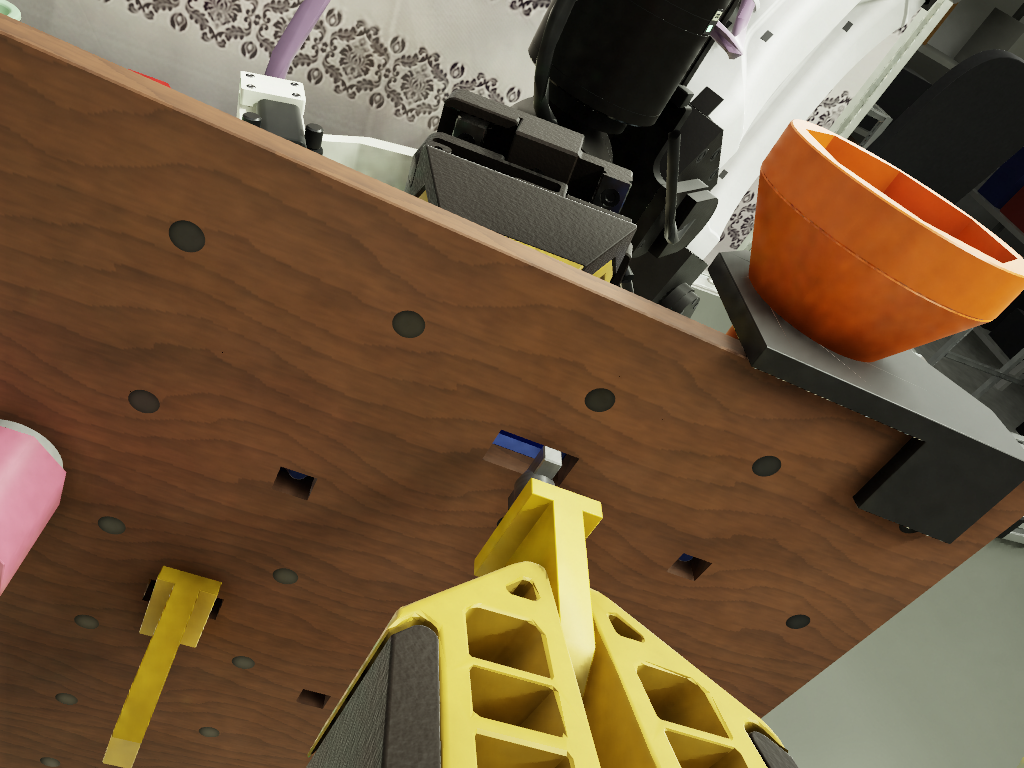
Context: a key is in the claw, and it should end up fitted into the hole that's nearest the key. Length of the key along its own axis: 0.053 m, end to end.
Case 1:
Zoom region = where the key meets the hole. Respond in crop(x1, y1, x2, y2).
crop(380, 370, 650, 640)
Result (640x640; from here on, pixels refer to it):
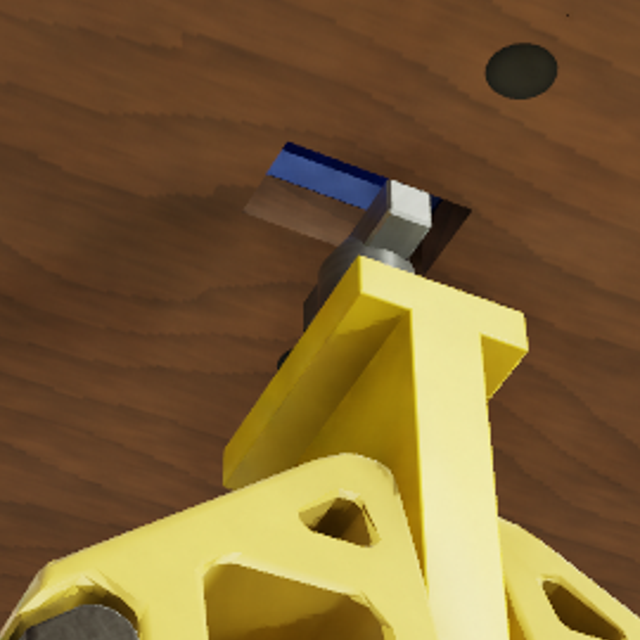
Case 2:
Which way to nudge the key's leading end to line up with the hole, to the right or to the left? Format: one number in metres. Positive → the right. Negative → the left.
-0.0006
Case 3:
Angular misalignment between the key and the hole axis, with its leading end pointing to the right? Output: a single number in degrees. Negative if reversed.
0
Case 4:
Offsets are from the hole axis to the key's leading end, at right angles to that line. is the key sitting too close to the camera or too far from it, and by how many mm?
too close to the camera, 2.7 mm
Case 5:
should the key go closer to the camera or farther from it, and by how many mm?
farther from the camera, 2.7 mm
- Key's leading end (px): (365, 248)
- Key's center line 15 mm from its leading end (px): (369, 384)
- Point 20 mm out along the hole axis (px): (360, 384)
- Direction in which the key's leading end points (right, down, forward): [0.00, -0.60, 0.80]
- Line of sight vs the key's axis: 44°
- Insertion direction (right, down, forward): [0.01, -0.61, 0.79]
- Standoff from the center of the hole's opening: 0.0076 m
